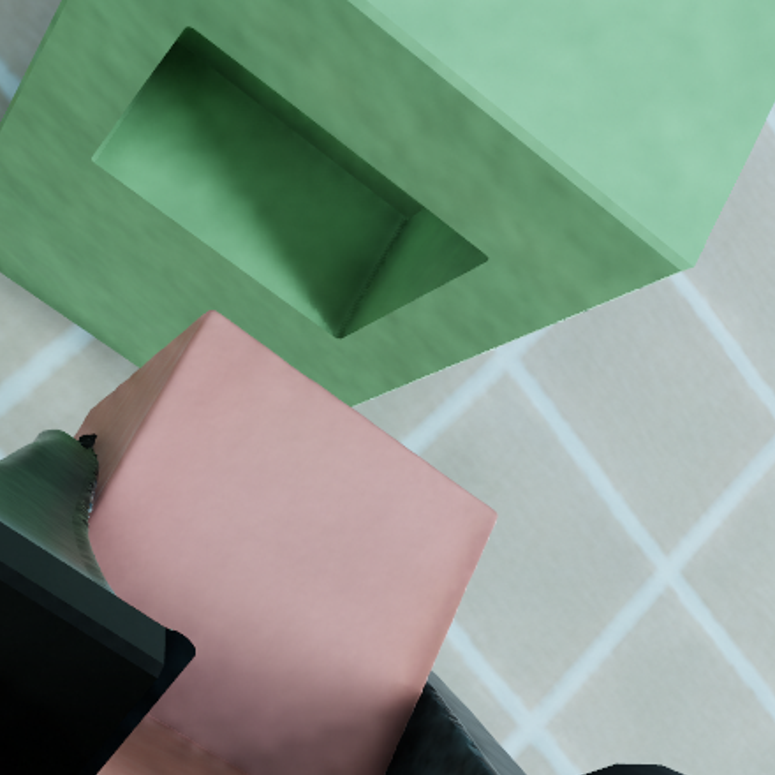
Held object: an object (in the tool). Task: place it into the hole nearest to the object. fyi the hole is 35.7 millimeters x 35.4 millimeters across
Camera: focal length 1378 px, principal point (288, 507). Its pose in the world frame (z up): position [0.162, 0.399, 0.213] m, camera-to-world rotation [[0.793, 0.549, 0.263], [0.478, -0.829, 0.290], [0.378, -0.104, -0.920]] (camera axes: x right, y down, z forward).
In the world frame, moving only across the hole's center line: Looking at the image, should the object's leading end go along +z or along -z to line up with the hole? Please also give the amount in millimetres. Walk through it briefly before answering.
Move right ≈ -13.8 mm, along [0.98, 0.01, 0.20]
Move to the far side ≈ -3.0 mm, along [0.20, 0.00, -0.98]
z: -13.8 × 0.2 + -3.0 × -0.98 = 0.2 mm
Answer: 0.2 mm +z

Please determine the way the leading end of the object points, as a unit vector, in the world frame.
[-0.01, 0.99, -0.11]

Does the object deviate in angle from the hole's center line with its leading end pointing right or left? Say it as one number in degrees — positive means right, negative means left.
-1

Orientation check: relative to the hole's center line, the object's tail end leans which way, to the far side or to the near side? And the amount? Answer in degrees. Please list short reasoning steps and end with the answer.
If it were straight, the object would be seen about 72° from end-on
It's seen about 65° from end-on
Its tail end leans 72 - 65 = 7° to the near side, so its leading end points to the far side
Answer: 7 degrees to the near side

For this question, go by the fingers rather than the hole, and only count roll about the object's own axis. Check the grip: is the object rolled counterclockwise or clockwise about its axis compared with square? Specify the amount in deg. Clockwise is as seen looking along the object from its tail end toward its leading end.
1 degree counterclockwise

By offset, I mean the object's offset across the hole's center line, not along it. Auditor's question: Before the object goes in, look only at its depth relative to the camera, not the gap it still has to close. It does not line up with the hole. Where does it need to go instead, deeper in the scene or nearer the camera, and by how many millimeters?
Nearer the camera, 3.0 mm

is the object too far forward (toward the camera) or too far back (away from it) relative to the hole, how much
too far back, 3.0 mm

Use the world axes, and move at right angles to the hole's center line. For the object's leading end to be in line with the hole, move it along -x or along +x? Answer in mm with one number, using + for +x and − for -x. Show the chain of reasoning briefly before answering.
Move right ≈ -13.8 mm, along [0.98, 0.01, 0.20]
Move to the far side ≈ -3.0 mm, along [0.20, 0.00, -0.98]
x: -13.8 × 0.98 + -3.0 × 0.2 = -14.1 mm
Answer: -14.1
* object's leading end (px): (282, 454)
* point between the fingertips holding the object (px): (187, 597)
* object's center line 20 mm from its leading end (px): (194, 621)
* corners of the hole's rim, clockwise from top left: (187, 23), (492, 259), (338, 340), (89, 159)
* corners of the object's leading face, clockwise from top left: (92, 404), (212, 302), (503, 513), (335, 569)
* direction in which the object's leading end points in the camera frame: [0.43, -0.82, 0.39]
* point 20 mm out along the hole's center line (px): (179, 360)
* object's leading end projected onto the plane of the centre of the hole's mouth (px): (380, 284)
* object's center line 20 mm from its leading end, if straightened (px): (186, 623)
